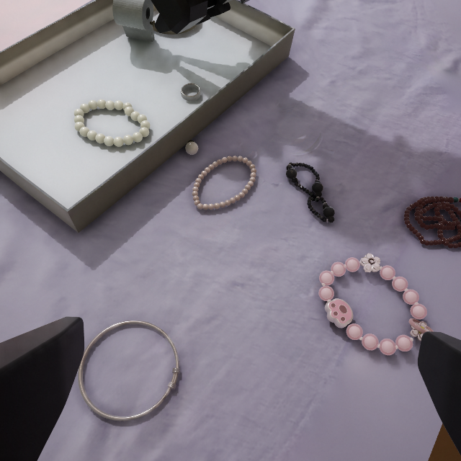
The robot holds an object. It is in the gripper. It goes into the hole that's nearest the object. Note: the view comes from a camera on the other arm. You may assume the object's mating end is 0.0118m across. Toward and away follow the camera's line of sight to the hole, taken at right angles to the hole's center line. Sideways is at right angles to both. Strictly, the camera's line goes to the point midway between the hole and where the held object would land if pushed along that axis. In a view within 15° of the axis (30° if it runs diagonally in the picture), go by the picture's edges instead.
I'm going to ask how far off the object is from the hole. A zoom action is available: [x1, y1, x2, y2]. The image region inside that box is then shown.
[110, 0, 210, 100]
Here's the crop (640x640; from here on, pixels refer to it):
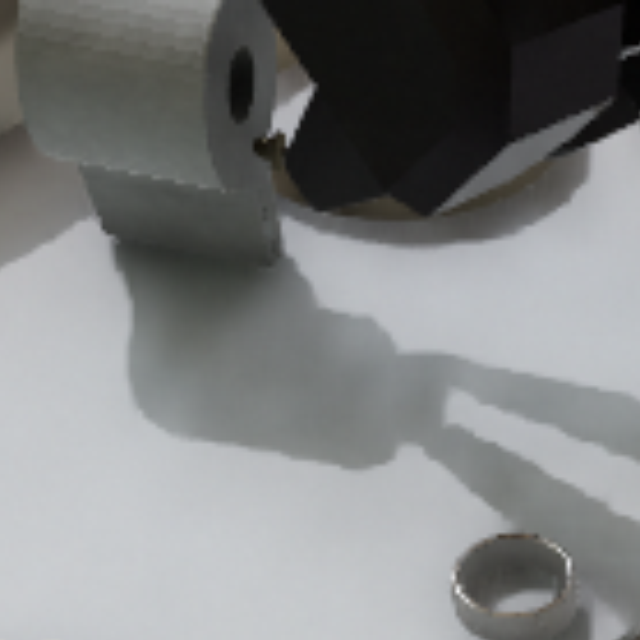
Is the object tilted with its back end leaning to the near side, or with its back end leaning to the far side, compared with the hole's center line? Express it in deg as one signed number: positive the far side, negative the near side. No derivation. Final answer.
3
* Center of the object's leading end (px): (254, 145)
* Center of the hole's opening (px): (241, 85)
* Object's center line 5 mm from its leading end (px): (280, 151)
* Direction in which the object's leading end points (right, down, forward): [-0.97, -0.25, 0.05]
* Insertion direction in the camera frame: [-0.97, -0.23, 0.10]
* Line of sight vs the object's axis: 72 deg
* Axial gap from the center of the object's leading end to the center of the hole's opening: 2.3 mm
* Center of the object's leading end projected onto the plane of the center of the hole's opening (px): (242, 143)
